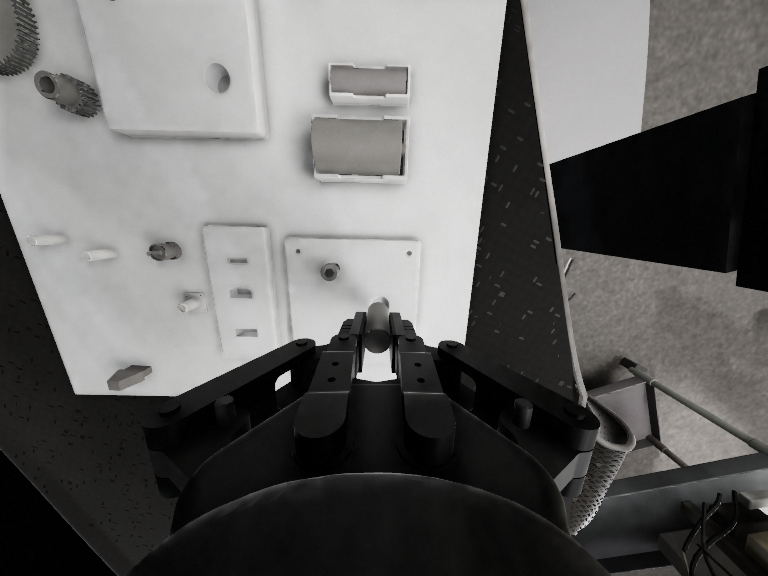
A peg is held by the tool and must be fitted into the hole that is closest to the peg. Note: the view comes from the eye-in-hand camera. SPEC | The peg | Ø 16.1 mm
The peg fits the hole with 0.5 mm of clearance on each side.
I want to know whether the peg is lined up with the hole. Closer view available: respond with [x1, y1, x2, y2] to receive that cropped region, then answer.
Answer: [320, 270, 420, 370]
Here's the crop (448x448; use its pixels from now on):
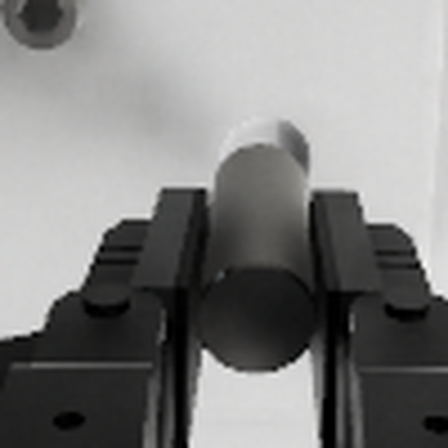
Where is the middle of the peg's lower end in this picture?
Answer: (260, 186)
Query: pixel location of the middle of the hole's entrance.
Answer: (265, 160)
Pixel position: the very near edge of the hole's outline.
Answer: (268, 117)
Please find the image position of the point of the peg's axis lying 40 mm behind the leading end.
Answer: (257, 289)
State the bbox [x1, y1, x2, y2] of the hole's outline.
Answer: [220, 117, 310, 201]
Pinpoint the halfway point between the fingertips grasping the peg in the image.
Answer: (257, 270)
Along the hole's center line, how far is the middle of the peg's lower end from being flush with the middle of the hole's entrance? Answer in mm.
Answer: Can't tell exactly at this size: about 17 to 39 mm. A closer look would help.
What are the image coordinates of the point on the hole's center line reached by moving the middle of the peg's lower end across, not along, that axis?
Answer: (263, 199)
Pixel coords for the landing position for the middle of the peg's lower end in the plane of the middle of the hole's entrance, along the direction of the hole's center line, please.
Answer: (262, 148)
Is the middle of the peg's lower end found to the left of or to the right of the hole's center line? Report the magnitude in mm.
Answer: left, 0.7 mm
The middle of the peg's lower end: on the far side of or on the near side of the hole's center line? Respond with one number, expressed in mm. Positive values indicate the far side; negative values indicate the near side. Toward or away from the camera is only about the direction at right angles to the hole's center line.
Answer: -2.3
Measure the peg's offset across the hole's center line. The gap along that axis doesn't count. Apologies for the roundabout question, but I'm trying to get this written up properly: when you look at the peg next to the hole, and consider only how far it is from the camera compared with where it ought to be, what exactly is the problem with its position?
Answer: It's too close to the camera
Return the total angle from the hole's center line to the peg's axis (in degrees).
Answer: 1.0°
